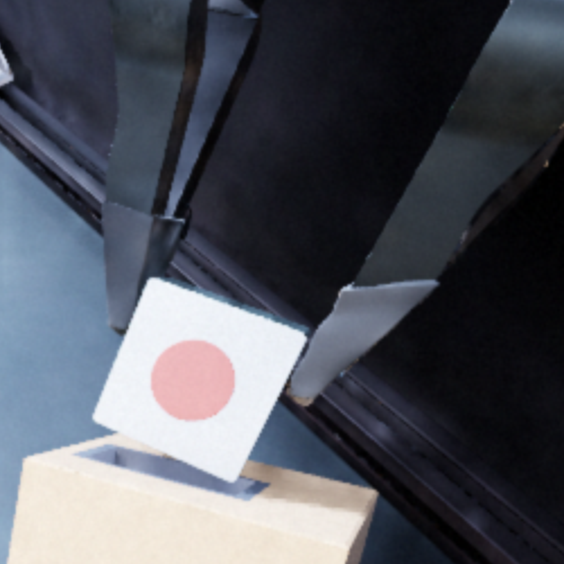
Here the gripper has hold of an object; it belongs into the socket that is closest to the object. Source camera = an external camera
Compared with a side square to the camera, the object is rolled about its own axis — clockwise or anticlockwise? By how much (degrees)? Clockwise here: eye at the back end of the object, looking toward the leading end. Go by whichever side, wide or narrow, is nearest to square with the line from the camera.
6° clockwise

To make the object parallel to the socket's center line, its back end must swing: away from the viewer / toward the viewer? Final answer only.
Away

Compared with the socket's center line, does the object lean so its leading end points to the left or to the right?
Left

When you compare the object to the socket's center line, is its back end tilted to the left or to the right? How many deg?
12° right

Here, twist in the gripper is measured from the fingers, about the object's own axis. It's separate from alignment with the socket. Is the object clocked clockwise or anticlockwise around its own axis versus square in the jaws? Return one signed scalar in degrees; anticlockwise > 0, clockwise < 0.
5

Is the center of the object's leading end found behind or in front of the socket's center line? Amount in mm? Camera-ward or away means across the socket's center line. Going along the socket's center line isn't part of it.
Can't tell exactly from this view: probably between 5 mm in front and 7 mm behind. A closer look or another angle would help.

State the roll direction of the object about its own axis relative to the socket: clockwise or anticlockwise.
Anticlockwise

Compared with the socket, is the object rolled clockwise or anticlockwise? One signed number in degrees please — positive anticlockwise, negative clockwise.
8

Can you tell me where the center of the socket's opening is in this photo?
(170, 469)

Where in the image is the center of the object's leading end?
(169, 442)

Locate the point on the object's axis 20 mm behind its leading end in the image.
(202, 367)

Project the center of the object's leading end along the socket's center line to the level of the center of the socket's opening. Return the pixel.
(164, 467)
